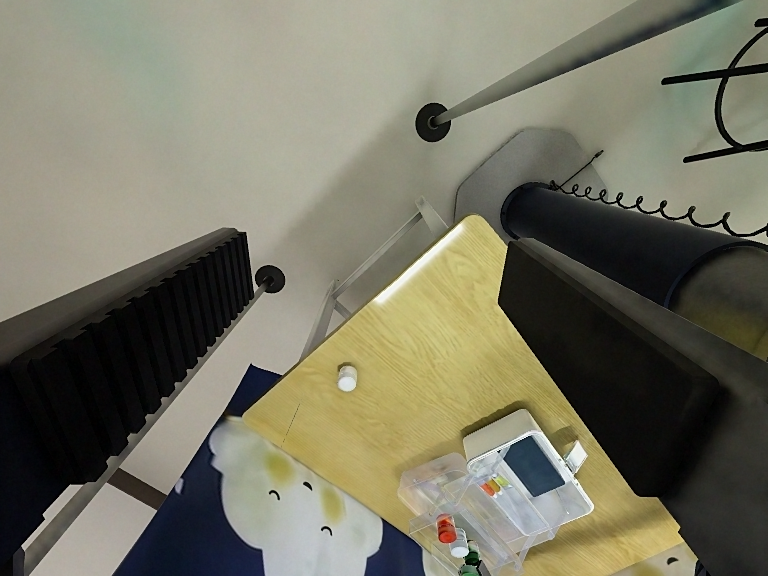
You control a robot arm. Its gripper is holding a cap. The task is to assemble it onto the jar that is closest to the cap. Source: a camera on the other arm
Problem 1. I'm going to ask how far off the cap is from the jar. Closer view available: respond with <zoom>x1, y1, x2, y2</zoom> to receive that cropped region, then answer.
<zoom>420, 476, 520, 576</zoom>
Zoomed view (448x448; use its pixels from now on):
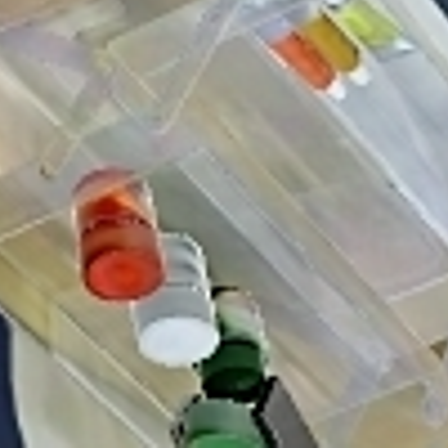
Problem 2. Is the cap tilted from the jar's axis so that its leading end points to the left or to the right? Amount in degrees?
right, 11°
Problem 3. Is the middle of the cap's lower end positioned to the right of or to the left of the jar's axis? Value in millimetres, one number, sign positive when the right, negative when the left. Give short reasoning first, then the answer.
Leading end at [227, 418], jar at [235, 386]
Gap along the axis ≈ 13.7 mm
Pushed straight on, it lands at [219, 380]
Its miss has a component of 14.6 px to the left
Scale that way ≈ 2.4 px/mm
Offset = 14.6 / 2.4 = 6.1 mm
So: -6.1
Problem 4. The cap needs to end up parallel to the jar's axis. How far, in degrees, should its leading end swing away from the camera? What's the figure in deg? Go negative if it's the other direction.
5
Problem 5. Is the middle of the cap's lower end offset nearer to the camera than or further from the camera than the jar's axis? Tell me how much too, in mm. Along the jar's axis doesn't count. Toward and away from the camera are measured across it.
Unclear from this view: somewhere between 11.0 mm nearer and 2.0 mm further. A closer look or another angle would help.
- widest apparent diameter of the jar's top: 67 px
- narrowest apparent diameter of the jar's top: 40 px
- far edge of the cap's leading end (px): [232, 438]
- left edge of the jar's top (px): [202, 391]
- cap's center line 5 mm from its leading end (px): [228, 433]
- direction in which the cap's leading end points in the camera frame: [0.17, -0.49, 0.85]
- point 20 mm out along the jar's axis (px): [247, 442]
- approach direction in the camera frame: [0.00, -0.39, 0.92]
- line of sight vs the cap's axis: 69°
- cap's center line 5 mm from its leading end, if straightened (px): [230, 433]
